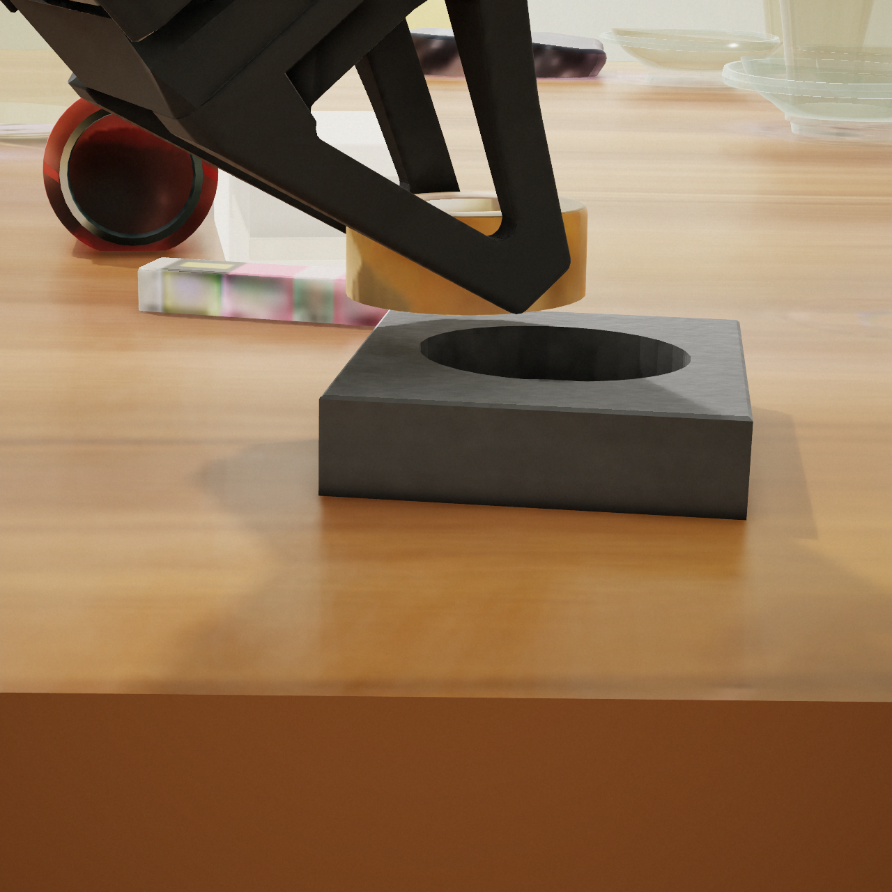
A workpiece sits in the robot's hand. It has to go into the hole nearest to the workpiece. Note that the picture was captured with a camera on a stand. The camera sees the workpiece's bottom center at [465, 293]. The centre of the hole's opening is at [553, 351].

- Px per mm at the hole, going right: 5.3
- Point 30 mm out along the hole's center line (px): [559, 193]
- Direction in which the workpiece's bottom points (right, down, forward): [0.01, 0.96, 0.28]
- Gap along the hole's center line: 8.6 mm
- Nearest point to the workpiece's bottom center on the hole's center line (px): [555, 307]
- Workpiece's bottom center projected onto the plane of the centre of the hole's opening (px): [464, 336]
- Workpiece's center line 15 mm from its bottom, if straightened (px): [467, 216]
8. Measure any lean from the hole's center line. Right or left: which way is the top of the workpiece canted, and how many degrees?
Left, 2 degrees
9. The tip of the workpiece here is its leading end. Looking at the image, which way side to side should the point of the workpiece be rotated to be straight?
Left
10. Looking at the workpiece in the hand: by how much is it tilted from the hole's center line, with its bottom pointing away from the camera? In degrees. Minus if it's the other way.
+1
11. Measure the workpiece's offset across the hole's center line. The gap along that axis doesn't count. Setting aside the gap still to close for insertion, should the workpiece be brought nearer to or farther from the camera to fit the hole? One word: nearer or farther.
nearer
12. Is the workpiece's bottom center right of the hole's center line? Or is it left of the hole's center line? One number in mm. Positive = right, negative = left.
-17.3
